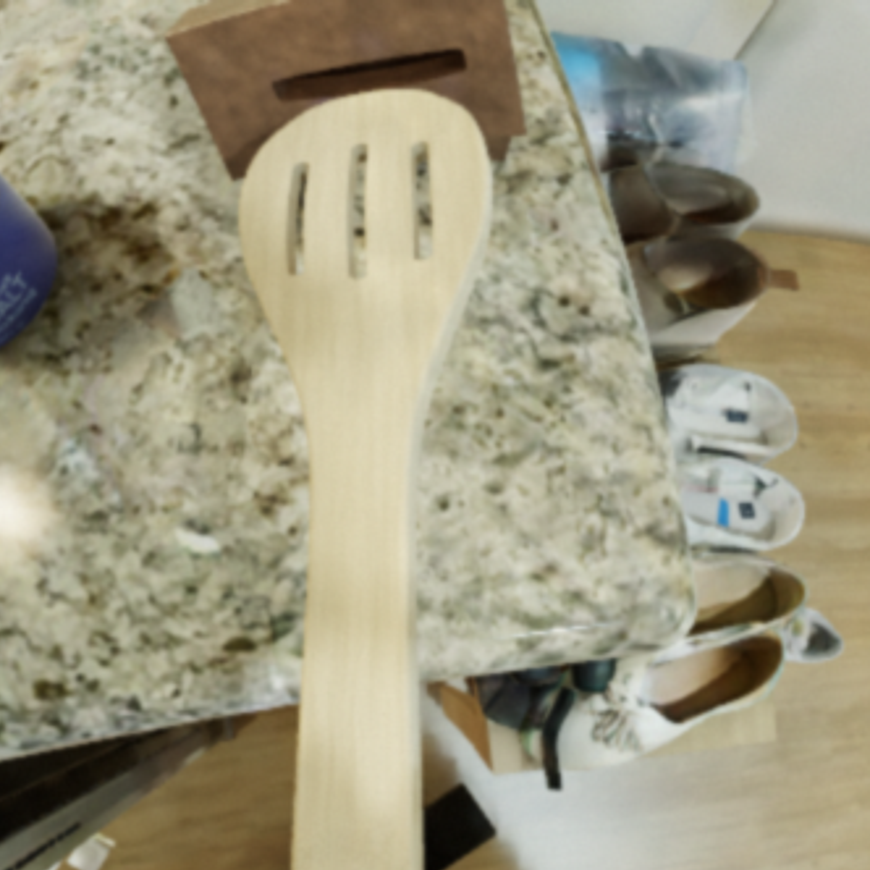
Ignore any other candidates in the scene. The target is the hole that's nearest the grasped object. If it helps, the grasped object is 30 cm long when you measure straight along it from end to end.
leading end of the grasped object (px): [367, 98]
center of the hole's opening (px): [368, 76]
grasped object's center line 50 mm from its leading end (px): [364, 215]
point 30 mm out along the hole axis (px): [359, 112]
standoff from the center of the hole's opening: 31.4 mm
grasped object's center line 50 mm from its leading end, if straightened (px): [347, 178]
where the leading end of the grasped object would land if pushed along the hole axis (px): [376, 63]
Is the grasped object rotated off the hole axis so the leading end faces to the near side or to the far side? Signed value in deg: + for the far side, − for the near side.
-11
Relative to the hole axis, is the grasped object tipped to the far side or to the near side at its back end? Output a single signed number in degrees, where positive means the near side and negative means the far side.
-11
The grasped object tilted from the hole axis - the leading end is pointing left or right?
left
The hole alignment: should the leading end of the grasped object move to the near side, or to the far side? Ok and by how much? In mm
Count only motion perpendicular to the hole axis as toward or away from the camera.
far side, 5.2 mm
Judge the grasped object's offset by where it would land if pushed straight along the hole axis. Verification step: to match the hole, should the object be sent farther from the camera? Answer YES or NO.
YES
